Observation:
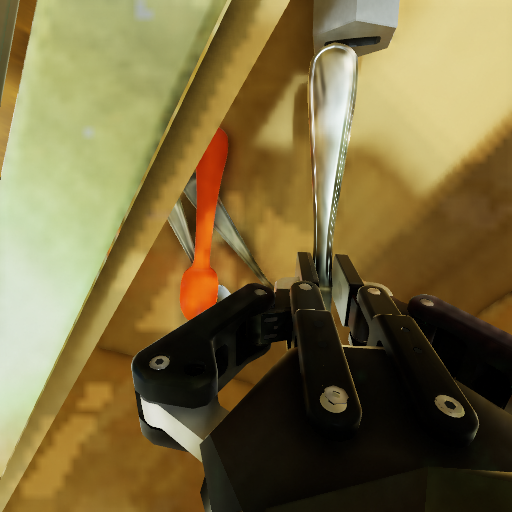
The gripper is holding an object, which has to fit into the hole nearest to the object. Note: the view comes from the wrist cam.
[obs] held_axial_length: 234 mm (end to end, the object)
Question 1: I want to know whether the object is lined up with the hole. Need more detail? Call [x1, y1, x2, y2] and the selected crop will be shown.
[190, 0, 480, 290]
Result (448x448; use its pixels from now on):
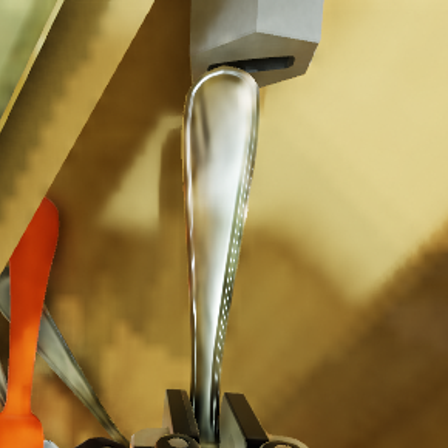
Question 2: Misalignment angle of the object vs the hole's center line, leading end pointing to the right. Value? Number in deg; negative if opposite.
1
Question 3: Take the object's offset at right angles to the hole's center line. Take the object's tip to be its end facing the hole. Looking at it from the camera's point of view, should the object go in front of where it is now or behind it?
behind
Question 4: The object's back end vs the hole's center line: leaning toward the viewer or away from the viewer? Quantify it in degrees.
0 degrees
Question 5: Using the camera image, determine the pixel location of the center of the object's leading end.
(223, 69)
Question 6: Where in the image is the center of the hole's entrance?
(250, 66)
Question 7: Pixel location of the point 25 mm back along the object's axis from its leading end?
(218, 160)
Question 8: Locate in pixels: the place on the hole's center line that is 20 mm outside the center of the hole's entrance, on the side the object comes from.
(246, 136)
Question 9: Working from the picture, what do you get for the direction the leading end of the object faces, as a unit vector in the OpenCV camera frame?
[0.01, -0.98, -0.22]
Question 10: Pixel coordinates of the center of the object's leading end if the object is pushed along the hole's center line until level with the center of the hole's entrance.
(224, 57)
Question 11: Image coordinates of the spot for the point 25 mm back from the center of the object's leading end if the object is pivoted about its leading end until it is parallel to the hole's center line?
(219, 160)
